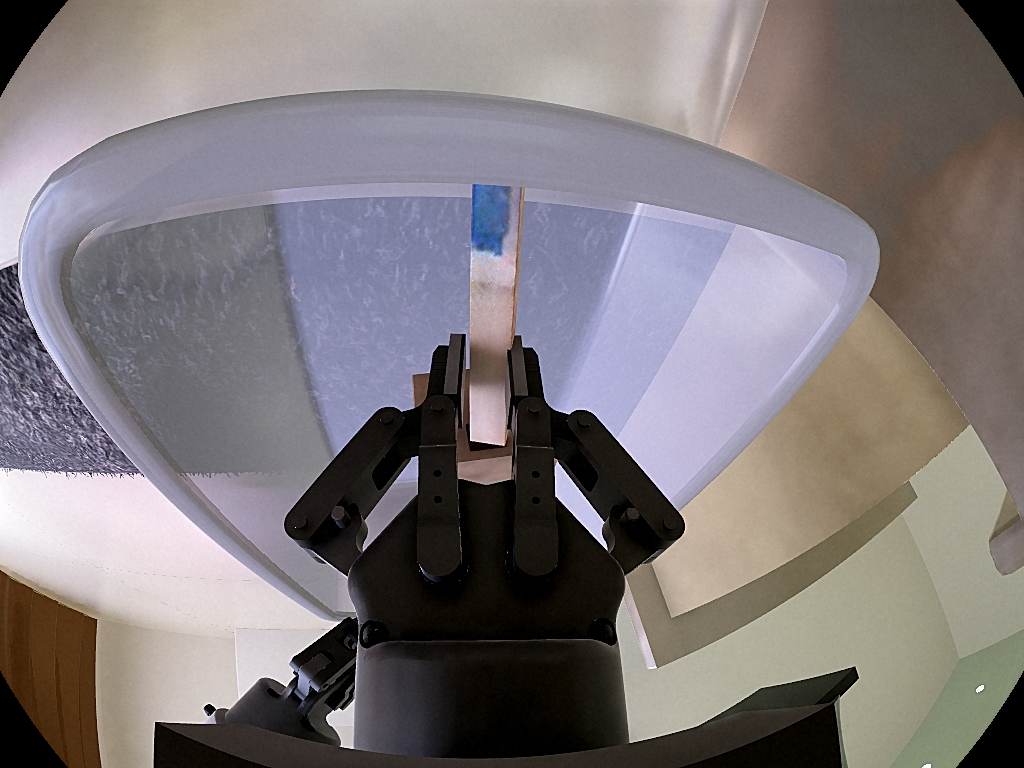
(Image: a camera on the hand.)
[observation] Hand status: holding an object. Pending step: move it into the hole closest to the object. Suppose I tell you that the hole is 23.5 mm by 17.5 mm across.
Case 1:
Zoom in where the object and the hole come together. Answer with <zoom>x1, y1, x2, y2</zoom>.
<zoom>380, 330, 570, 520</zoom>
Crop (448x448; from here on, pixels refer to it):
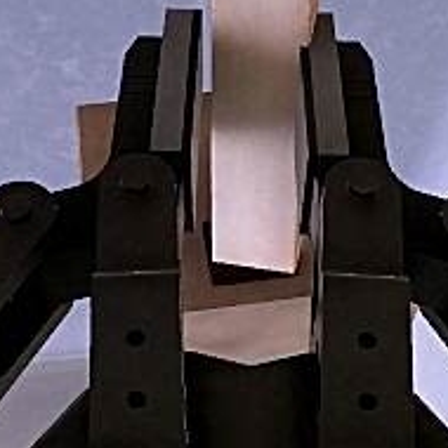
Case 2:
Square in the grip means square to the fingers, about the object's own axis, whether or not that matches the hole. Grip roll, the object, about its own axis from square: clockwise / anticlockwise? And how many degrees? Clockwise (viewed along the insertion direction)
11.4° clockwise
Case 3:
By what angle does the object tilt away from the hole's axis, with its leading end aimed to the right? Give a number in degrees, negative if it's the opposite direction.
+1.3
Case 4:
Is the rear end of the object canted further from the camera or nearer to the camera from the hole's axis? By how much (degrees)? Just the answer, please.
14.7° further
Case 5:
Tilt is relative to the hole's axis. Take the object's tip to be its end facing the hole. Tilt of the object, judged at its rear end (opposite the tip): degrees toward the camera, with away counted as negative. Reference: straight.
-14.7°
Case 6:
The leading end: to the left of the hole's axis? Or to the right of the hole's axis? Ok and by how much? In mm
0.1 mm left
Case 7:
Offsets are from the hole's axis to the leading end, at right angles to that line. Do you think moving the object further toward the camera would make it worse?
Yes
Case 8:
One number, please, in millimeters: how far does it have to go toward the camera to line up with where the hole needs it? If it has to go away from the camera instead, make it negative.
-2.9 mm
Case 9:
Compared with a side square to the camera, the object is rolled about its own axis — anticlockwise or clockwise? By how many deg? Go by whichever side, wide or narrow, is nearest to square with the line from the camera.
9.2° clockwise
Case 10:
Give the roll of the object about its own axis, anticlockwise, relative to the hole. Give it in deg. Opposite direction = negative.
-21.1
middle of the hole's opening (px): (258,247)
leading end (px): (258,250)
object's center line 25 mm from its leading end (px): (261,157)
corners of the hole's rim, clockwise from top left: (200,221), (302,209), (318,273), (212,287)
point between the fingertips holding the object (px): (248,70)
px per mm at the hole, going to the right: 4.5
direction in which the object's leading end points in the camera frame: [-0.06, 0.83, 0.56]
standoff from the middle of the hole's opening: 2.9 mm
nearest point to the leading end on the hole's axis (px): (259,239)
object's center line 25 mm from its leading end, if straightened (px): (262,179)
